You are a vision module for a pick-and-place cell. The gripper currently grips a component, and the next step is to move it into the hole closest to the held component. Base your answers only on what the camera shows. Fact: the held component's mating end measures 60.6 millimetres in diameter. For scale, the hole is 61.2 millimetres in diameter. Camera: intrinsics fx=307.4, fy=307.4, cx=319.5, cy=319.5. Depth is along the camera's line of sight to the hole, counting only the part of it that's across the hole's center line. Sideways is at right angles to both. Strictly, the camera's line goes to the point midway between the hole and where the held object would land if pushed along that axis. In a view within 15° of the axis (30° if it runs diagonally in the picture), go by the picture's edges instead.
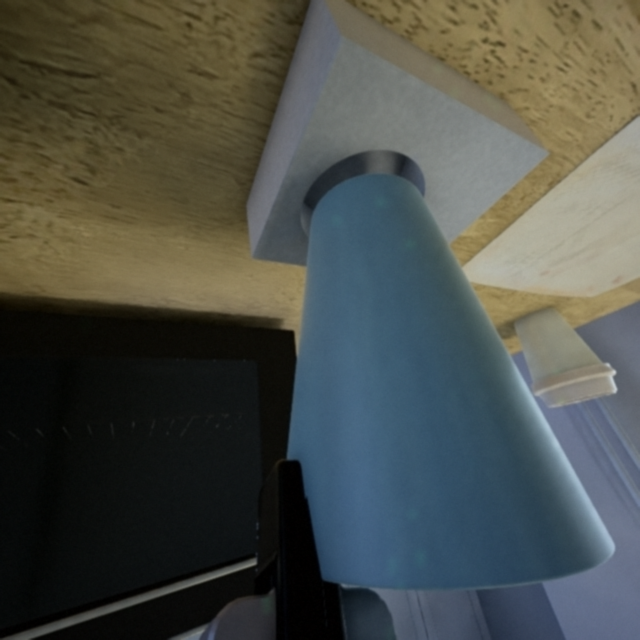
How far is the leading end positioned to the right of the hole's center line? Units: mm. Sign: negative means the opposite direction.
+0.2

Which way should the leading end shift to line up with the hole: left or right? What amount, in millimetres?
0.2 mm left

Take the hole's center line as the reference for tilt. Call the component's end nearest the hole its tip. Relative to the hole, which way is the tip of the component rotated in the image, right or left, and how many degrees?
Right, 6 degrees

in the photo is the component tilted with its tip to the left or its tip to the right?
right
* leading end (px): (365, 218)
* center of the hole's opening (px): (362, 209)
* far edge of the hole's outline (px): (375, 246)
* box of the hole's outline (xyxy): [301, 149, 425, 252]
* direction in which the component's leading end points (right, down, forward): [-0.08, -0.90, 0.44]
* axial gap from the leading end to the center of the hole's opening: 6.0 mm
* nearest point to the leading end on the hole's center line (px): (365, 218)
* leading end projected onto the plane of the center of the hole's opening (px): (362, 209)
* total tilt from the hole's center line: 6°
